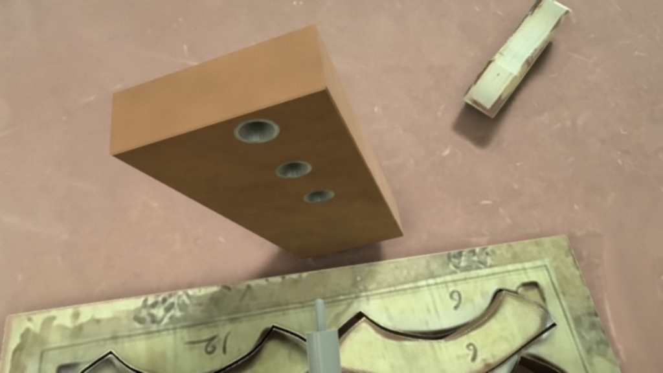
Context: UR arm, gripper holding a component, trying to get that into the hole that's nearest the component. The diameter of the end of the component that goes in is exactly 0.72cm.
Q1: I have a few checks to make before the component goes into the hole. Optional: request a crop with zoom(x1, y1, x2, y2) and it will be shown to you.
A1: zoom(170, 83, 460, 373)
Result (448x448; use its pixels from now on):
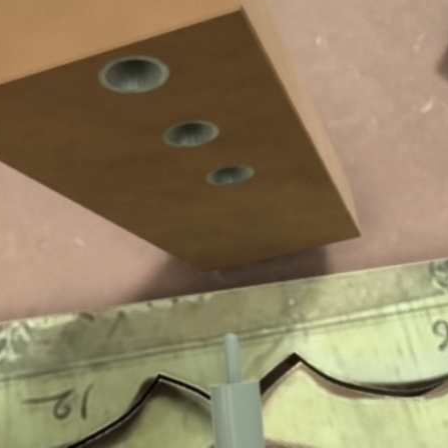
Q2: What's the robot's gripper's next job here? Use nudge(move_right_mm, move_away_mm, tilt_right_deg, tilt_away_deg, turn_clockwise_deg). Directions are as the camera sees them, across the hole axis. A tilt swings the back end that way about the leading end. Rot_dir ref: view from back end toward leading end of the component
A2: nudge(-1.9, 2.0, 3, -9, 0)
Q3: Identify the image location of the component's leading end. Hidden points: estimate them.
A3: [230, 332]
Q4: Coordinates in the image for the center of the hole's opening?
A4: [190, 134]
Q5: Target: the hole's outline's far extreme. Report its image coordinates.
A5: [191, 144]
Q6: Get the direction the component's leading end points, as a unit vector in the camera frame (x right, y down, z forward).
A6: [-0.09, -0.96, 0.25]
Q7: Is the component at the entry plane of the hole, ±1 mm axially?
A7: no
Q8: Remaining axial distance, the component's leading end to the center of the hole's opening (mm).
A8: 35 mm
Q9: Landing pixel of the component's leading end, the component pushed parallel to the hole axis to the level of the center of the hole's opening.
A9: [200, 127]
